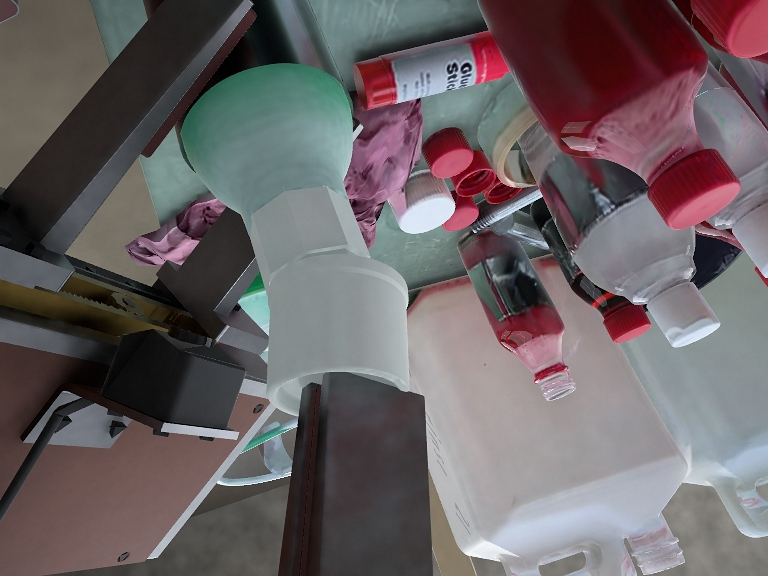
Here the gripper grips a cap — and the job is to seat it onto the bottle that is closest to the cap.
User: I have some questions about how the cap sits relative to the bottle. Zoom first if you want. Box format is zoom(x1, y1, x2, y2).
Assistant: zoom(200, 190, 440, 430)
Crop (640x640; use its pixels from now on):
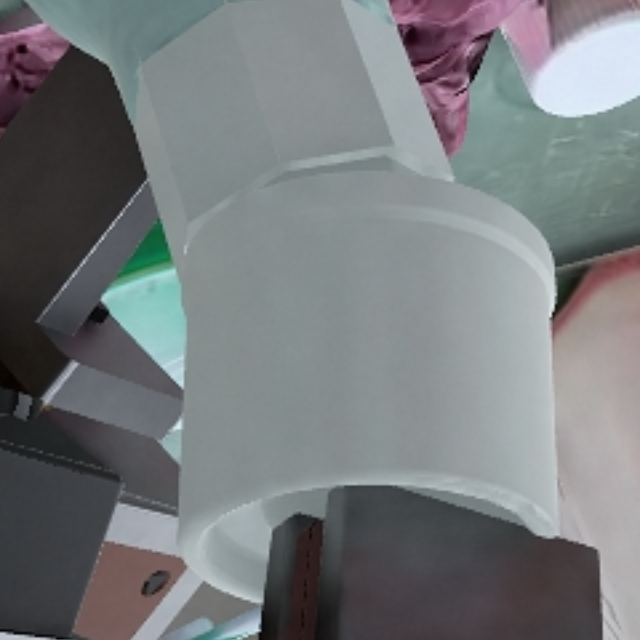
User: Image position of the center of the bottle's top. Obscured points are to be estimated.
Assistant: [317, 230]
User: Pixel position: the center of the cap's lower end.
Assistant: [369, 263]
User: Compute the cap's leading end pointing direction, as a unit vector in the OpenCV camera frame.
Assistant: [-0.04, -0.85, 0.52]
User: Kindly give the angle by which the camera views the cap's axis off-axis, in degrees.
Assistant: 59°
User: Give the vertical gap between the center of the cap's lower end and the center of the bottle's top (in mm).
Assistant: 6.6 mm
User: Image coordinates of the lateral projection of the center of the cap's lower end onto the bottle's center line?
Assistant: [339, 294]
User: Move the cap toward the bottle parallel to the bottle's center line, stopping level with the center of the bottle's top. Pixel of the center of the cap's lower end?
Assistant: [346, 199]
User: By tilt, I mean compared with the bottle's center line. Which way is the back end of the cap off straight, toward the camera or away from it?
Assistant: Toward the camera, by 6°.
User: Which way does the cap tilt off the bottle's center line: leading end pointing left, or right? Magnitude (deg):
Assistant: right, 17°
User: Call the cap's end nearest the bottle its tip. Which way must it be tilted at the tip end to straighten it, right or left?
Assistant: left
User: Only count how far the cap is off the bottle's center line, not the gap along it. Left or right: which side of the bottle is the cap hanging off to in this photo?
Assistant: right
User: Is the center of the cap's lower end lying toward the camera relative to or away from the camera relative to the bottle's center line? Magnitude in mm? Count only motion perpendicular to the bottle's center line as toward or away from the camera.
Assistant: toward, 3.7 mm
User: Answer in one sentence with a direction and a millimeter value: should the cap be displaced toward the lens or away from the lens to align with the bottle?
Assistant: It should be displaced 3.7 mm away from the lens.
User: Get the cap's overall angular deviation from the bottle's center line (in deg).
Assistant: 18°
